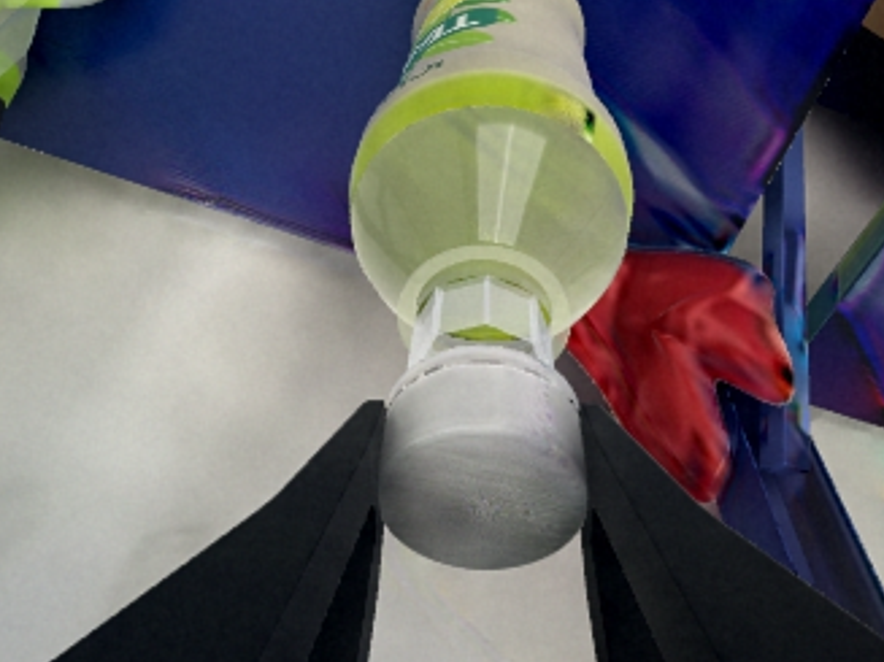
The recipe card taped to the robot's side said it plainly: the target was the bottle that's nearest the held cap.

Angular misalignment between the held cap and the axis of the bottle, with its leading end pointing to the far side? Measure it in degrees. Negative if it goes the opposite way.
0
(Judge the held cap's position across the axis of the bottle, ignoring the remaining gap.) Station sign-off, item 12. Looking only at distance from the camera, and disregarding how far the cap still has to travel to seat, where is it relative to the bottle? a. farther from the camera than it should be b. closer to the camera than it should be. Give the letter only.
a
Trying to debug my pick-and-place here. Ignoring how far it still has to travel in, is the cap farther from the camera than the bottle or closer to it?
Farther
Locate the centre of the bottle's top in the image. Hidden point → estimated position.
(481, 375)
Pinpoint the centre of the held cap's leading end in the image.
(482, 420)
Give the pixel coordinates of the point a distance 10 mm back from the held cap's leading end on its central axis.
(482, 472)
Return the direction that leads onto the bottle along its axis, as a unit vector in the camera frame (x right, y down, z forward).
[0.05, -0.47, 0.88]
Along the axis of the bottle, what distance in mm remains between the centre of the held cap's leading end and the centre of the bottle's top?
8.1 mm
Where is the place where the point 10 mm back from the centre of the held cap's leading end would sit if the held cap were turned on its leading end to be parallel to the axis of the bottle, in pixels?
(481, 471)
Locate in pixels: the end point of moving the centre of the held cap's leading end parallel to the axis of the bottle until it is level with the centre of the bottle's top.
(483, 383)
